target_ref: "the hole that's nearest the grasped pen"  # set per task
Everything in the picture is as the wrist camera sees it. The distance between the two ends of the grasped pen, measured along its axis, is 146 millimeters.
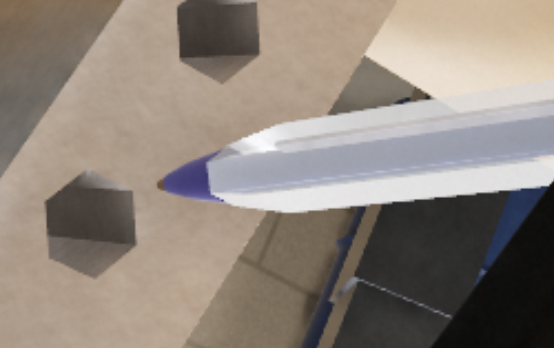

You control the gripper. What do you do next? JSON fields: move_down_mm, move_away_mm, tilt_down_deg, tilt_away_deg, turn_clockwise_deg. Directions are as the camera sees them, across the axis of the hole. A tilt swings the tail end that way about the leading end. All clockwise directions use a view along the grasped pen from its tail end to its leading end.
{"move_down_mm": 4.4, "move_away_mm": -1.8, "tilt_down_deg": 6, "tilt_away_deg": -2, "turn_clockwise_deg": 0}
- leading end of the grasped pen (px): [160, 184]
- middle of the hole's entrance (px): [91, 223]
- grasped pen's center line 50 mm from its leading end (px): [479, 143]
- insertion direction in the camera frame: [-0.62, 0.01, 0.78]
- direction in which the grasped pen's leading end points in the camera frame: [-0.65, 0.10, 0.75]
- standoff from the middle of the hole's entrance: 11 mm
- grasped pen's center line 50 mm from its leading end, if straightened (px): [461, 201]
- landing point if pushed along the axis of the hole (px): [110, 182]
